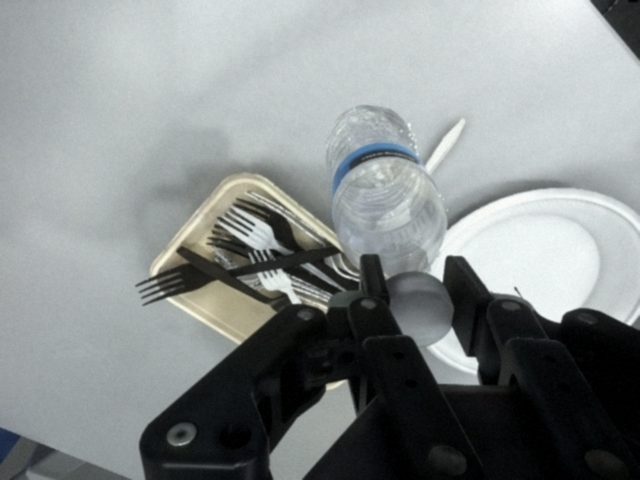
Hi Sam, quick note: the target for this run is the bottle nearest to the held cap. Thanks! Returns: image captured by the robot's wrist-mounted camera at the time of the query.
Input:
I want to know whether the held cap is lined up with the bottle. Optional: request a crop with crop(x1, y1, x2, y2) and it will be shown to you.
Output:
crop(330, 200, 470, 340)
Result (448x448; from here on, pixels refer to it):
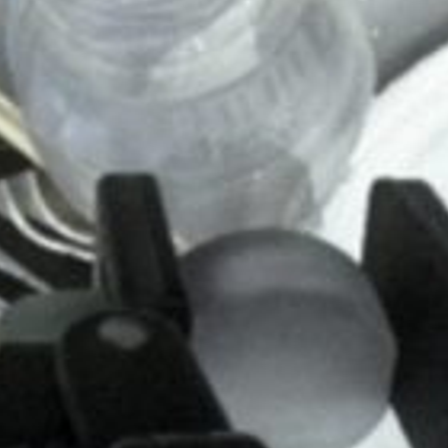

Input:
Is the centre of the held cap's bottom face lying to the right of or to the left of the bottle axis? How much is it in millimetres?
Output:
Left, 0.6 mm

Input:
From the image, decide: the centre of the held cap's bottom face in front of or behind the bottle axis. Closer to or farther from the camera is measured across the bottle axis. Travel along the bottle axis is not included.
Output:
In front

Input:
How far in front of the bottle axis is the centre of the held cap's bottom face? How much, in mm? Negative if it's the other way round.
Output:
6.2

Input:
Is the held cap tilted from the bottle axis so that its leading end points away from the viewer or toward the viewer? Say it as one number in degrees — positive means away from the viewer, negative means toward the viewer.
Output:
-0.8
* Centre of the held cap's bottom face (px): [254, 322]
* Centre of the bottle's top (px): [236, 240]
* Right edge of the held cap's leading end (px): [375, 292]
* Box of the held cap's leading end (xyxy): [134, 224, 376, 412]
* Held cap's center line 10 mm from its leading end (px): [270, 377]
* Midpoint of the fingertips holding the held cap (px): [254, 246]
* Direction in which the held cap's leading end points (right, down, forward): [0.00, -0.51, 0.86]
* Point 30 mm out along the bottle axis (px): [276, 381]
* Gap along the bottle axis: 25.7 mm
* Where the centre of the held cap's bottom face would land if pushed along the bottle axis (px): [222, 206]
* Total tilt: 0.8°
